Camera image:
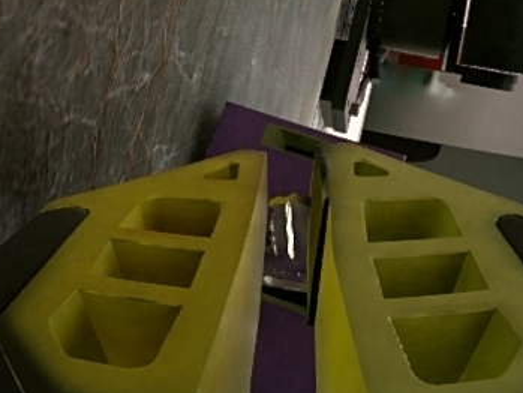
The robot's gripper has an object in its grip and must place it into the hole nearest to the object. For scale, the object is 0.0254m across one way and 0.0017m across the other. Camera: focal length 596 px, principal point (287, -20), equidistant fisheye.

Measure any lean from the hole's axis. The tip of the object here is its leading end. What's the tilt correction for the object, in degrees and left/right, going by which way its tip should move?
5.2° right

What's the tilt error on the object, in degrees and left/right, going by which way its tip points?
5.2° left

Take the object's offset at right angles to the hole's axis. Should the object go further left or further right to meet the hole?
left

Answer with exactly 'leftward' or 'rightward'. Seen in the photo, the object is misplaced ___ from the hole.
rightward

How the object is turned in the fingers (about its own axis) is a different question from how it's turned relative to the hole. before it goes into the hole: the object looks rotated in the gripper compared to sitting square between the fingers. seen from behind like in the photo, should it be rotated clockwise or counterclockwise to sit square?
counterclockwise

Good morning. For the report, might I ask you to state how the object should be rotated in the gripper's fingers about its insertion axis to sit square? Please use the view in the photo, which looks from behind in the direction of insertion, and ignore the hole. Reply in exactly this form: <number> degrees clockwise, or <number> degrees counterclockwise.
8.9 degrees counterclockwise

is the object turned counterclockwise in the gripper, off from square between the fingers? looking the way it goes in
no

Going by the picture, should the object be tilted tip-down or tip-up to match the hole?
tip-up

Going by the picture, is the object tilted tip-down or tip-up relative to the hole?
tip-down

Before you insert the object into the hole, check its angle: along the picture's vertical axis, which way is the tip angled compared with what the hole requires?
Down

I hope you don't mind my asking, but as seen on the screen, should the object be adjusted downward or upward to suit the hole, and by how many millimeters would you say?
Downward, 1.0 mm

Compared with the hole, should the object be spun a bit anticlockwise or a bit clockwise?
clockwise

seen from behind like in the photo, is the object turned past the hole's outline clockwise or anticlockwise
anticlockwise
